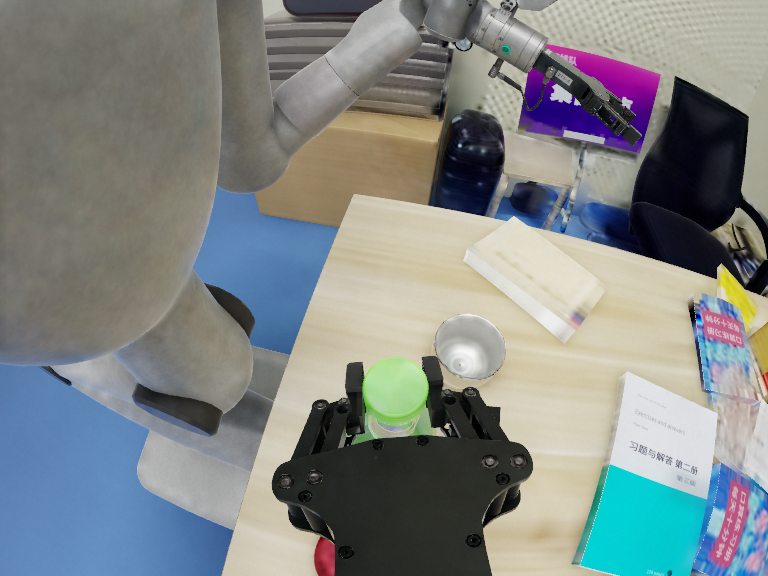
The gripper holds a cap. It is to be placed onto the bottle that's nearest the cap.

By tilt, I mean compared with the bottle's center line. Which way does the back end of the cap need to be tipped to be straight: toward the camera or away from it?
The back end needs to be tipped away from the camera.

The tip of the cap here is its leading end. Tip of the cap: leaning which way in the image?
Right

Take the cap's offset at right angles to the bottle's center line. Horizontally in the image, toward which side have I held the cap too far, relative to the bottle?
The left.

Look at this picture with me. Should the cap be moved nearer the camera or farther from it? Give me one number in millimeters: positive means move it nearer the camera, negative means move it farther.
+4.8 mm

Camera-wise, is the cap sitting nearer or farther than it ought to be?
farther

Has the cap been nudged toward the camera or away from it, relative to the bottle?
Away from it
